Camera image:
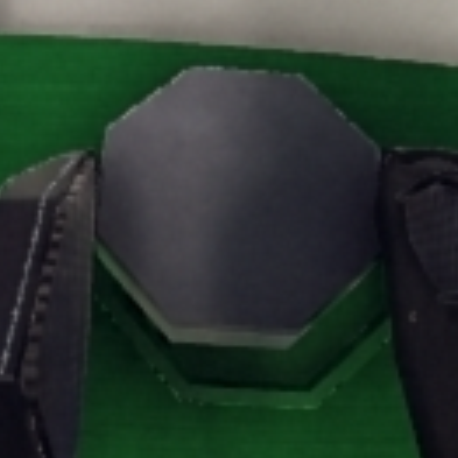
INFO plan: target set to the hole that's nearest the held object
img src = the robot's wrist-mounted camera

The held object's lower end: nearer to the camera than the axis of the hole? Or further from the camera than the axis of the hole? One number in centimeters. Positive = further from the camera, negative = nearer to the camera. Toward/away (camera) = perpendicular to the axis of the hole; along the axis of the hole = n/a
+0.30

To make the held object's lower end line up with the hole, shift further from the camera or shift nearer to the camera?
nearer

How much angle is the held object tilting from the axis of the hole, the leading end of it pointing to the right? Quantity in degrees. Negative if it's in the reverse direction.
0

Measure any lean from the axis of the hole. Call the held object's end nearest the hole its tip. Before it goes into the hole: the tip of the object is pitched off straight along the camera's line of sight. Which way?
Toward the lens

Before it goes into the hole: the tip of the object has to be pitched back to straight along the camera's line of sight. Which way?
Away from the lens

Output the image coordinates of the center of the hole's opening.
(257, 248)

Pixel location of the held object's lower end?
(235, 216)

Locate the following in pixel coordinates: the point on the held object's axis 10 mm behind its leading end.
(241, 193)

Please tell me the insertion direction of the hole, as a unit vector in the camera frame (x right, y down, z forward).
[0.02, 0.36, 0.93]

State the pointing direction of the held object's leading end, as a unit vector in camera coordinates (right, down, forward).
[-0.01, 0.45, 0.90]

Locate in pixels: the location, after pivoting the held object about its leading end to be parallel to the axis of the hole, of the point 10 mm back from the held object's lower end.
(239, 198)

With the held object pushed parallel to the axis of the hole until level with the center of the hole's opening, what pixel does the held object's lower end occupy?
(234, 224)
